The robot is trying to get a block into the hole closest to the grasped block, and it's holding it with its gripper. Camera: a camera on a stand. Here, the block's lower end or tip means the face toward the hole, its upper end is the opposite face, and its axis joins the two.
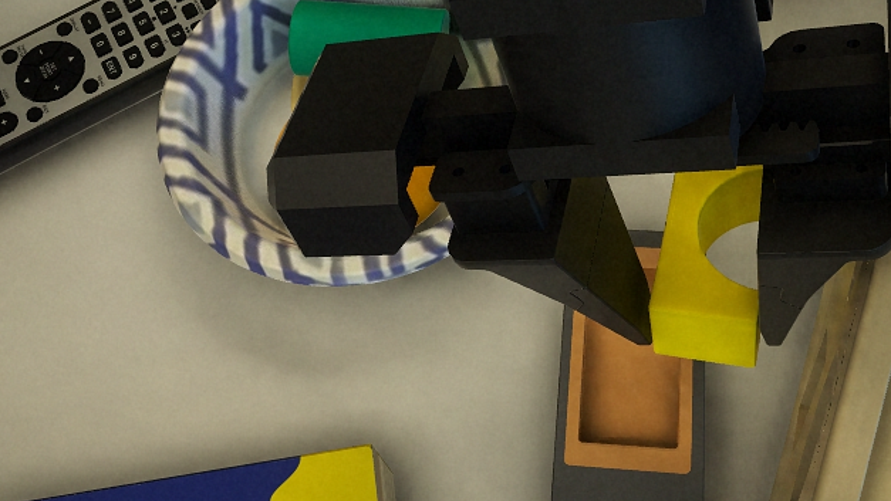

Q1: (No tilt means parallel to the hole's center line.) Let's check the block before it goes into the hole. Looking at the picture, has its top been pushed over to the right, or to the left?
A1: Left

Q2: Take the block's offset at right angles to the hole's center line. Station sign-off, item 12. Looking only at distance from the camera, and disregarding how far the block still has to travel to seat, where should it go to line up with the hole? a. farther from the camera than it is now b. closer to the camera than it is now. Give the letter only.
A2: b

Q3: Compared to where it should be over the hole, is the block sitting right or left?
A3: right

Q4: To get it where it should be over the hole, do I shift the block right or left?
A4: left

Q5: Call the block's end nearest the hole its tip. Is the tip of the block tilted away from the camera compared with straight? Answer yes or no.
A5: no

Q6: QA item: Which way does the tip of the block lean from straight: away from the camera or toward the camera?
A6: The tip leans 5° toward the camera.

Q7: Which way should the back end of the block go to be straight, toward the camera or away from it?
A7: Toward the camera, by 5°.

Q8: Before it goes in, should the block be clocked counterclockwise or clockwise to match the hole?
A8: counterclockwise

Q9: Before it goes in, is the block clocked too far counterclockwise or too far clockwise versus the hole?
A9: clockwise
